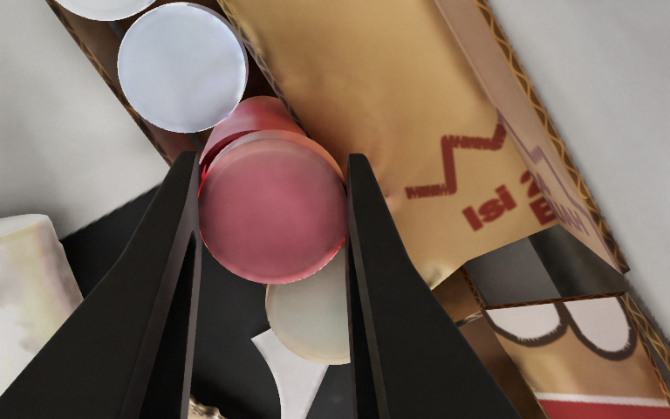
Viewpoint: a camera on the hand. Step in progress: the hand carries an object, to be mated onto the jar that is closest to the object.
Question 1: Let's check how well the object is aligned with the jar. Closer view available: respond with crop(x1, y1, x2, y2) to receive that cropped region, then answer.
crop(140, 30, 420, 310)
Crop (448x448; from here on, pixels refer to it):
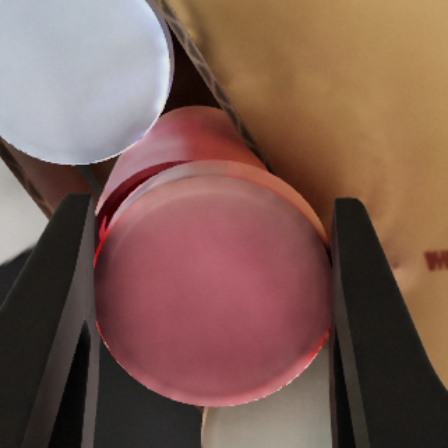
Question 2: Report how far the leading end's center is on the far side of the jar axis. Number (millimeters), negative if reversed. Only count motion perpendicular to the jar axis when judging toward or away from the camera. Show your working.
Leading end at (216,274), jar at (186,254)
Gap along the axis ≈ 1.5 mm
Pushed straight on, it lands at (216,270)
Its miss has a component of 12.7 px away from the camera
Scale that way ≈ 7.32 px/mm
Offset = 12.7 / 7.32 = 1.7 mm
Final answer: 1.7
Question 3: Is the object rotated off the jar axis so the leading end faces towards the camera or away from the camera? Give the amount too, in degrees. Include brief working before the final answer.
Leading end at (216,274)
10 mm back along its center line: (213,298)
If it were straight, that would be at (214,299)
The difference has a component of 0.8 px towards the camera
At about 7.75 px/mm, that's 0.8 / 7.75 = 0.1 mm
Its tail end leans asin(0.1 / 10) = 1° that way, so its leading end points away from the camera
Final answer: away, 1 deg
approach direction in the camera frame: [-0.05, -0.31, 0.95]
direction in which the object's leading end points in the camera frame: [-0.03, -0.30, 0.95]
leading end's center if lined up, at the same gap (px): (185,258)
